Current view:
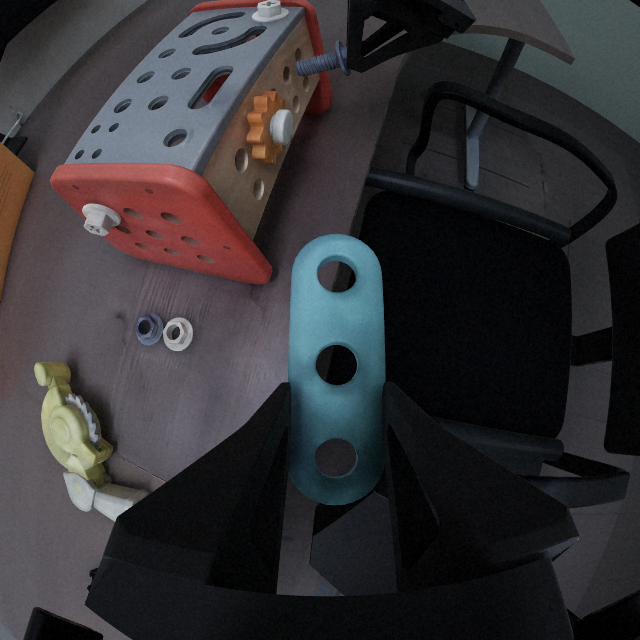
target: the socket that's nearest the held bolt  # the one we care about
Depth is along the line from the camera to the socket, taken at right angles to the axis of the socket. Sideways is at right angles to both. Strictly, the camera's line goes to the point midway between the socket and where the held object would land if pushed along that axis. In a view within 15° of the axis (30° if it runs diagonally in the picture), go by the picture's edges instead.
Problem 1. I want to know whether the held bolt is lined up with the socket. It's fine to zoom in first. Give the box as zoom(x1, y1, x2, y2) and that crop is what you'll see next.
zoom(270, 30, 370, 130)
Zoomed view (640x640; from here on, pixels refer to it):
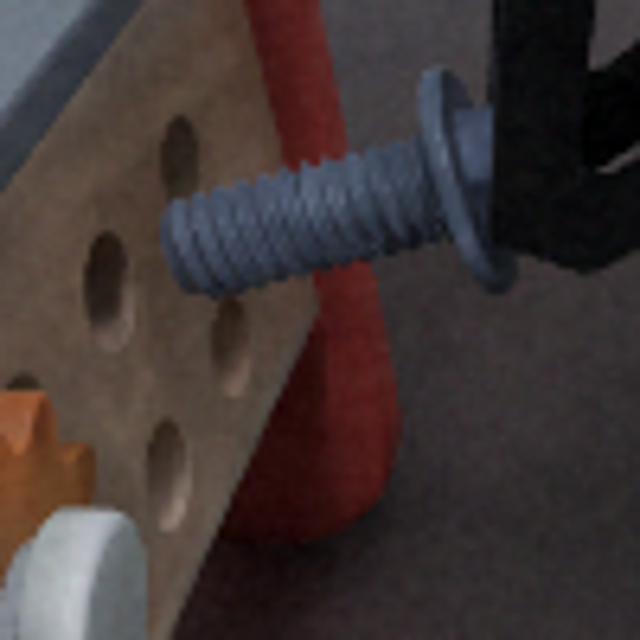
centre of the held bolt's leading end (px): (178, 250)
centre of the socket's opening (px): (110, 291)
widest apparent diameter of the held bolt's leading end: 98 px
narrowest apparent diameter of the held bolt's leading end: 33 px
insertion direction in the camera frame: [-0.95, -0.19, 0.23]
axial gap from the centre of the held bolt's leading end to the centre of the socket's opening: 8.5 mm
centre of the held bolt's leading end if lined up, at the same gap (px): (170, 287)
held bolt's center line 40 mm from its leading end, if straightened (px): (474, 243)
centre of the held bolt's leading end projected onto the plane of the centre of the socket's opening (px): (118, 254)
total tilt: 14°
